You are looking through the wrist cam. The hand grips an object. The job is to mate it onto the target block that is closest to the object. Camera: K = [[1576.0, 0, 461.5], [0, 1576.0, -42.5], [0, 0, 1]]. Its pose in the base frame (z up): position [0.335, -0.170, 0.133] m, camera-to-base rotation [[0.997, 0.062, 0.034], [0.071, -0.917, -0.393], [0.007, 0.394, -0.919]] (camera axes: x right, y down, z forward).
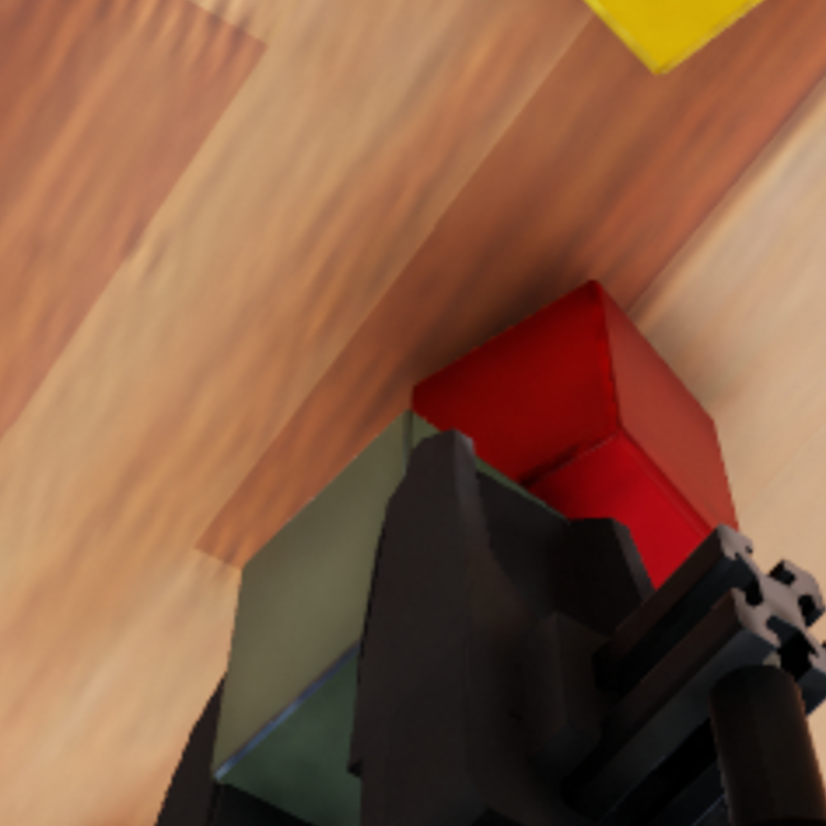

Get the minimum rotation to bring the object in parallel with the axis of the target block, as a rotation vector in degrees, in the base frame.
[1, 0, 0]
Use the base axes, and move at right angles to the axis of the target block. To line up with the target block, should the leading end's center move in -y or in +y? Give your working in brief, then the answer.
Move right ≈ 17.9 mm, along [0.99, 0.11, 0.00]
Move away from the camera ≈ 7.2 mm, along [0.11, -0.99, 0.00]
y: 17.9 × 0.11 + 7.2 × -0.99 = -5.2 mm
Answer: -y
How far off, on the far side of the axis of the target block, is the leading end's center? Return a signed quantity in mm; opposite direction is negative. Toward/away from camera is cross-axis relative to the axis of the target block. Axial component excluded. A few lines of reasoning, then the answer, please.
Leading end at (422, 552), target block at (580, 569)
Gap along the axis ≈ 3.9 mm
Pushed straight on, it lands at (423, 527)
Its miss has a component of 48.0 px towards the camera
Scale that way ≈ 6.68 px/mm
Offset = 48.0 / 6.68 = 7.2 mm
Answer: -7.2
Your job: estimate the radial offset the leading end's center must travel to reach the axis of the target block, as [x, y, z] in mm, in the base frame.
[18.6, -5.1, 0.0]
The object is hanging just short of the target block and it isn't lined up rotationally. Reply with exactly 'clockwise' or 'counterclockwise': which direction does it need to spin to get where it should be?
clockwise
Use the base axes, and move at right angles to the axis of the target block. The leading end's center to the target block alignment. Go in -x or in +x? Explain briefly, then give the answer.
Move right ≈ 17.9 mm, along [0.99, 0.11, 0.00]
Move away from the camera ≈ 7.2 mm, along [0.11, -0.99, 0.00]
x: 17.9 × 0.99 + 7.2 × 0.11 = 18.5 mm
Answer: +x
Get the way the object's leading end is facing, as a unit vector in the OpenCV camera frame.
[-0.02, -0.38, 0.93]
